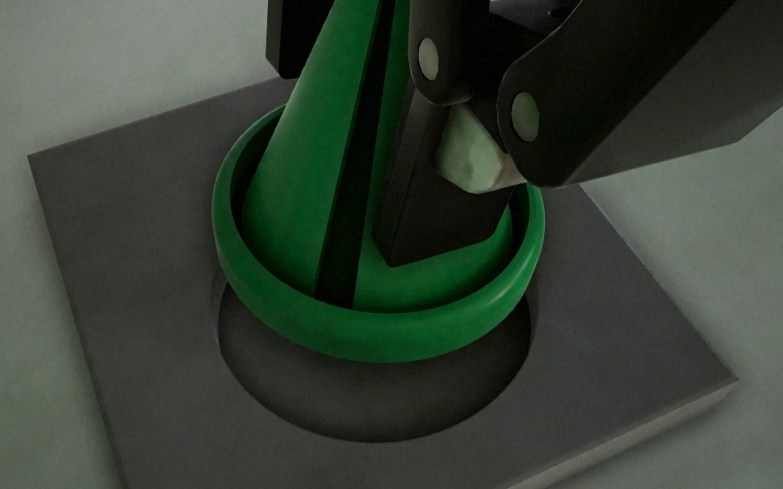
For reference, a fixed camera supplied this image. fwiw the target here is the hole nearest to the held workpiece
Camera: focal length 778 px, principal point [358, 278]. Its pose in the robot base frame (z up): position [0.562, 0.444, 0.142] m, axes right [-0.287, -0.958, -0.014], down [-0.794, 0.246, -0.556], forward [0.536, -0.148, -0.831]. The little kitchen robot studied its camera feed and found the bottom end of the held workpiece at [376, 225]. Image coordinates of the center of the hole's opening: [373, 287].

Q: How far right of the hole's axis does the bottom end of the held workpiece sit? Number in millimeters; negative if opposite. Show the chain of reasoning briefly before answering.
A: Lower end at [376, 225], hole at [373, 287]
Gap along the axis ≈ 6.6 mm
Pushed straight in, it lands at [376, 243]
Its miss has a component of 2.4 px right
Scale that way ≈ 4.52 px/mm
Offset = 2.4 / 4.52 = 0.5 mm
So: 0.5
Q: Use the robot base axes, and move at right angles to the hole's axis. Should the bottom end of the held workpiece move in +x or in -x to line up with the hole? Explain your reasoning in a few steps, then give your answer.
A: Move right ≈ -0.5 mm, along [-0.30, -0.95, 0.00]
Move away from the camera ≈ -12.1 mm, along [0.95, -0.30, 0.00]
x: -0.5 × -0.3 + -12.1 × 0.95 = -11.3 mm
So: -x
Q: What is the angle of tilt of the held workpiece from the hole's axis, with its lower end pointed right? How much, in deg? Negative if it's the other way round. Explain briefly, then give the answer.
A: Lower end at [376, 225]
50 mm back along its center line: [398, 32]
If it were straight, that would be at [378, 40]
The difference has a component of 19.8 px right
At about 6.02 px/mm, that's 19.8 / 6.02 = 3.3 mm
Its top leans asin(3.3 / 50) = 4° that way, so its lower end points left
So: -4
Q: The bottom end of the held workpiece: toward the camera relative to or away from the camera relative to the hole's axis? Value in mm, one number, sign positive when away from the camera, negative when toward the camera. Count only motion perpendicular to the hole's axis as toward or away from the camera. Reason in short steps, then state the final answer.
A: Lower end at [376, 225], hole at [373, 287]
Gap along the axis ≈ 6.6 mm
Pushed straight in, it lands at [376, 243]
Its miss has a component of 44.8 px away from the camera
Scale that way ≈ 3.71 px/mm
Offset = 44.8 / 3.71 = 12.1 mm
So: 12.1
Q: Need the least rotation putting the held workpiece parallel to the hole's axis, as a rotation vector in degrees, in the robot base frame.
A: [-4, -1, 0]
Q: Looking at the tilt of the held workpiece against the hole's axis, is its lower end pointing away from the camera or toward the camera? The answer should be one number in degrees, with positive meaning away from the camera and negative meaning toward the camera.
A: -3
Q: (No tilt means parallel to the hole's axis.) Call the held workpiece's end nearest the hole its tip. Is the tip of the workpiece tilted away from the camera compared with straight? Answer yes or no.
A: no
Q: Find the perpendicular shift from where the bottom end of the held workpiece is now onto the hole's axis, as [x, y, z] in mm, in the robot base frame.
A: [-11.4, 4.2, 0.0]
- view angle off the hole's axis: 33°
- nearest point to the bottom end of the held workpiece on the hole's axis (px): [373, 270]
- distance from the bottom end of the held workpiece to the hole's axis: 12.1 mm
